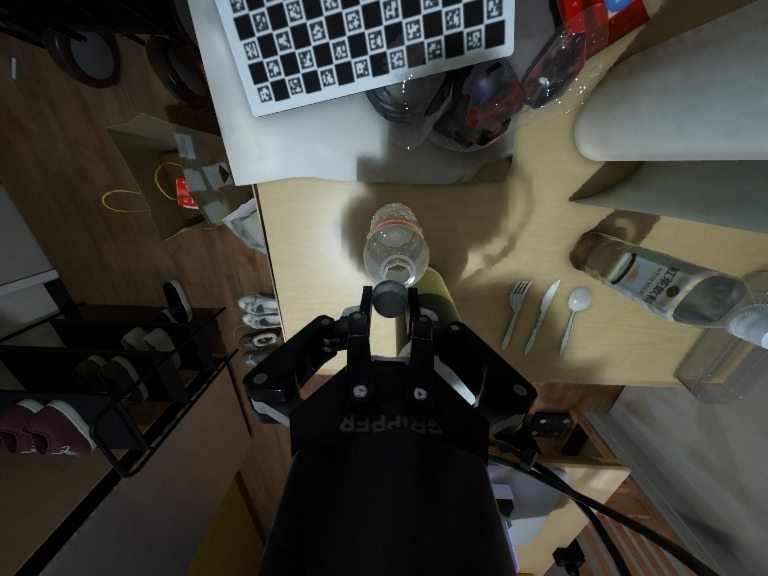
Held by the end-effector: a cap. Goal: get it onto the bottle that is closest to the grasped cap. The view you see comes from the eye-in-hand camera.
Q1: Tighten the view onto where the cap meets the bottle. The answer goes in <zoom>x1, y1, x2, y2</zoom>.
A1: <zoom>360, 240, 460, 340</zoom>
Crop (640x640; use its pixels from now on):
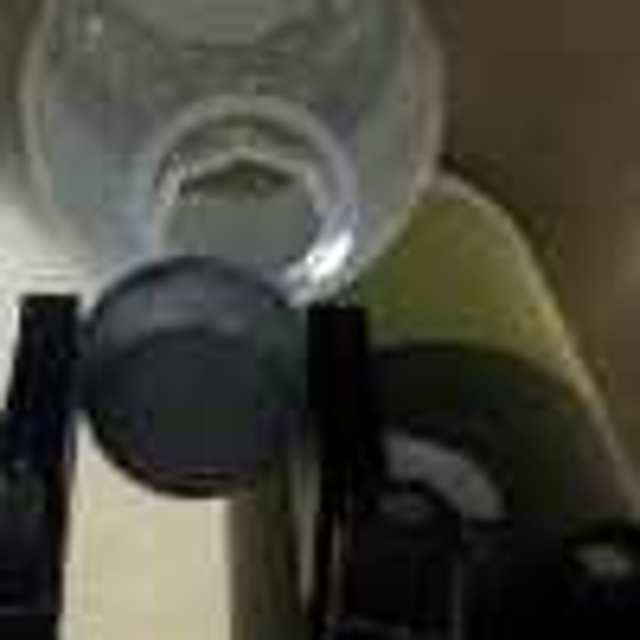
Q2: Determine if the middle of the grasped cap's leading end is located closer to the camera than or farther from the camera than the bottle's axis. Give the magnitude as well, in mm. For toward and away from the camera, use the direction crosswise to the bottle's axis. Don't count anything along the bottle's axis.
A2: 10 mm farther
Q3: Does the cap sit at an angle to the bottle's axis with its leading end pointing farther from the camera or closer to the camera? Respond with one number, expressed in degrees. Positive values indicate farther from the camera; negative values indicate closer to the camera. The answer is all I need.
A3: -4
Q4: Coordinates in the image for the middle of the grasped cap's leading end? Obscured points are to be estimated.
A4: [194, 362]
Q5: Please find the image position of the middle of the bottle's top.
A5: [244, 235]
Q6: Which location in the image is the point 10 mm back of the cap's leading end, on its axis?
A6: [193, 408]
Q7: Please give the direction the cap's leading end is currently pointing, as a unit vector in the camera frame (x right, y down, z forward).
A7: [0.03, -0.51, 0.86]
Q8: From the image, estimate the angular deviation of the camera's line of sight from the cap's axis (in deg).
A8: 32
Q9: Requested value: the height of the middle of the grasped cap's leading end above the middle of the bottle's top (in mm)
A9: 15
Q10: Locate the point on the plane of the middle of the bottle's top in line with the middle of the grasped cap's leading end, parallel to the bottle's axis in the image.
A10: [194, 307]
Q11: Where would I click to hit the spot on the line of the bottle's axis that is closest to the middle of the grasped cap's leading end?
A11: [247, 287]
